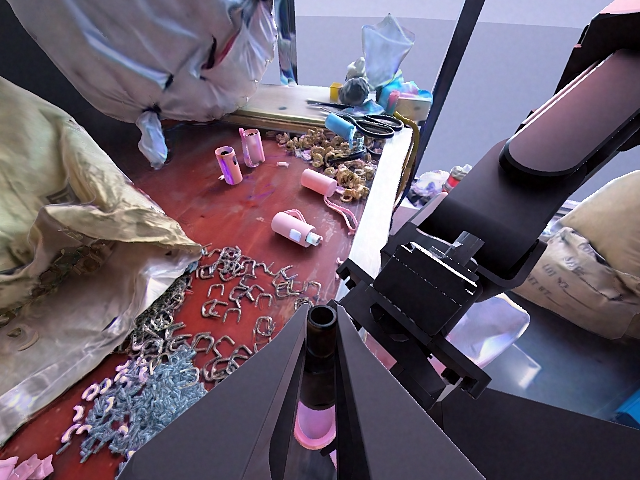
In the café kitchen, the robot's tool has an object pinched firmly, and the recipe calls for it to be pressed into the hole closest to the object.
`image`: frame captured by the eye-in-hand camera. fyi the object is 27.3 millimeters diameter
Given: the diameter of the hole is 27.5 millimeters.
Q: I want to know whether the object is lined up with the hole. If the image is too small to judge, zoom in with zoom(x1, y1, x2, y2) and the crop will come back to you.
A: zoom(220, 240, 430, 450)
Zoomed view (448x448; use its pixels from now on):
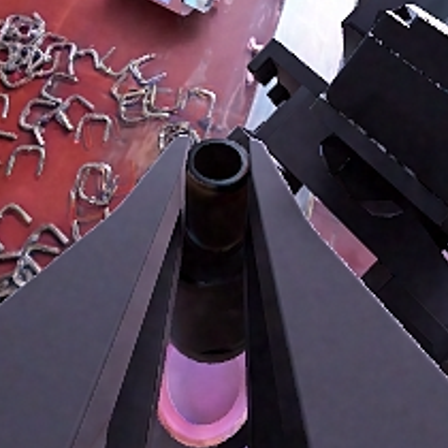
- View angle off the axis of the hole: 1 degree
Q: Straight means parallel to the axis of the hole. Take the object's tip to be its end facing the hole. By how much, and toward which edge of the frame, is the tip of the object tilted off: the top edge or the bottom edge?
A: 22° toward the bottom edge
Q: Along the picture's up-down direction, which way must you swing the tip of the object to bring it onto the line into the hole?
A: Upward
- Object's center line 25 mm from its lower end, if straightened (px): [211, 290]
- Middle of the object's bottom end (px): [211, 305]
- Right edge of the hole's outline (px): [251, 372]
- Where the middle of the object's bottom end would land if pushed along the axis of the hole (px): [210, 316]
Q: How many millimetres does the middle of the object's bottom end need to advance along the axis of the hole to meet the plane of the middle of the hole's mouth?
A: Unclear from nearly end-on: about 9 to 27 mm. A side view would help.
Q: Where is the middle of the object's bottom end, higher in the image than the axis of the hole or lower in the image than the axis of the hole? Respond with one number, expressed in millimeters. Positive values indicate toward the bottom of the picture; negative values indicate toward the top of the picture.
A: -13
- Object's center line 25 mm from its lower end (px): [213, 244]
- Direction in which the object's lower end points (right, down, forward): [-0.03, 0.88, 0.47]
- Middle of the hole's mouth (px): [202, 372]
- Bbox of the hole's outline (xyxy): [154, 314, 251, 438]
